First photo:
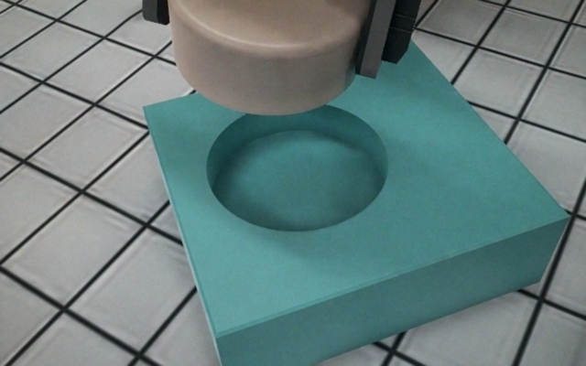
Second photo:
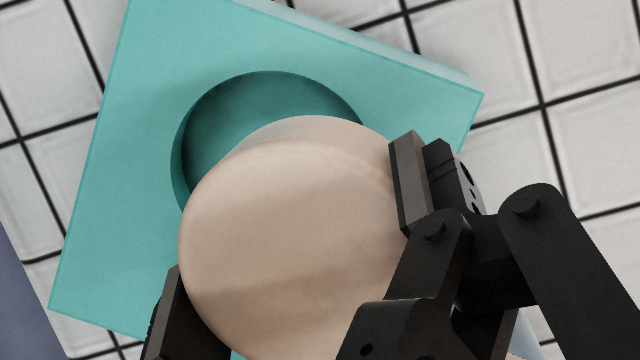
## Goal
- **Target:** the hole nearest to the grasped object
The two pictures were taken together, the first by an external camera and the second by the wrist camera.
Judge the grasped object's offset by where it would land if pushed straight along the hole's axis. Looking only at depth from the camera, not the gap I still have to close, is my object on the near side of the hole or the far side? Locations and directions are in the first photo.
It's on the far side.

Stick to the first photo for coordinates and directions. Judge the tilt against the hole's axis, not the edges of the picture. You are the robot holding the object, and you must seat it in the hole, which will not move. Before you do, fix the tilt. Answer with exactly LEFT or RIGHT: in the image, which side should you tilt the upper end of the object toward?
LEFT

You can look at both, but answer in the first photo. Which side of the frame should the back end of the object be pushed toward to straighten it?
Left

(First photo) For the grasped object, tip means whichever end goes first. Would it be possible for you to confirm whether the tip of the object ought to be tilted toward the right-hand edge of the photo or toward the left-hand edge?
It ought to be tilted toward the right-hand edge.

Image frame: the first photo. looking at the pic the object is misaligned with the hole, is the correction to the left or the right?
to the right

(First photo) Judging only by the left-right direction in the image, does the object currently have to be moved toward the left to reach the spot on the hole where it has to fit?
No

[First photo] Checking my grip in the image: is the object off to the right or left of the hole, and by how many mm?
Left, 7.8 mm

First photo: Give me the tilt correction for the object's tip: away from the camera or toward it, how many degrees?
Toward the camera, 6°

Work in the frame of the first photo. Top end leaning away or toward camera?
toward
